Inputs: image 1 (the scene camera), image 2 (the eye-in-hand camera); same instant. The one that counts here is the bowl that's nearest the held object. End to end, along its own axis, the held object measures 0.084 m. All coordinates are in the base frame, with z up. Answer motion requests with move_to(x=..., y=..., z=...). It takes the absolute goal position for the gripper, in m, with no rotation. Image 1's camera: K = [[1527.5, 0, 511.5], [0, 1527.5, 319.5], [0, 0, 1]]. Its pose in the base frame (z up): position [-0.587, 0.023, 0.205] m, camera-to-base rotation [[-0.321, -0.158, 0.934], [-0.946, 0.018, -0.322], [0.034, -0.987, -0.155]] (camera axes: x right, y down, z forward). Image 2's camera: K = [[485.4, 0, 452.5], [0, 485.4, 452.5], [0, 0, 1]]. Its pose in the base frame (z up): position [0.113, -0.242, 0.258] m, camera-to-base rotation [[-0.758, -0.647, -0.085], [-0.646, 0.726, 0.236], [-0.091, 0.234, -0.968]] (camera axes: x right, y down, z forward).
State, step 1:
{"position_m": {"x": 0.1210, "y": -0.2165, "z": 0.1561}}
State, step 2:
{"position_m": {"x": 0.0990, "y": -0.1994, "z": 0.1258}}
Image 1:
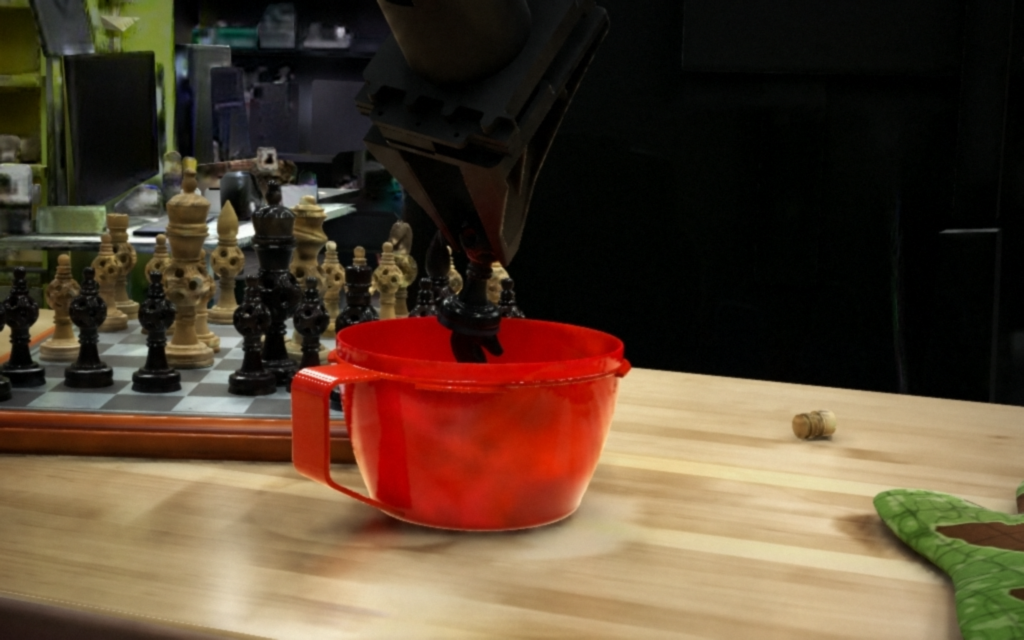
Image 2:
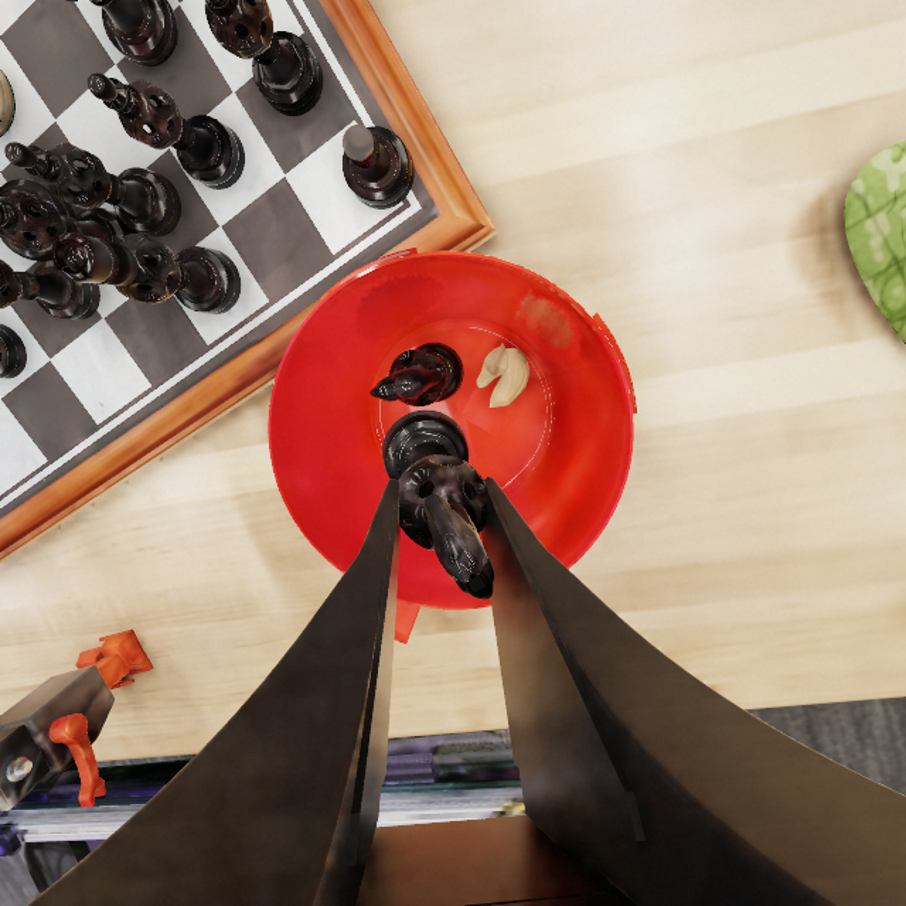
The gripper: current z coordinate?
0.1258
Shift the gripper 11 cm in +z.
move_to(x=0.0990, y=-0.1994, z=0.2358)
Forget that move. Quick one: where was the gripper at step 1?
{"x": 0.1210, "y": -0.2165, "z": 0.1561}
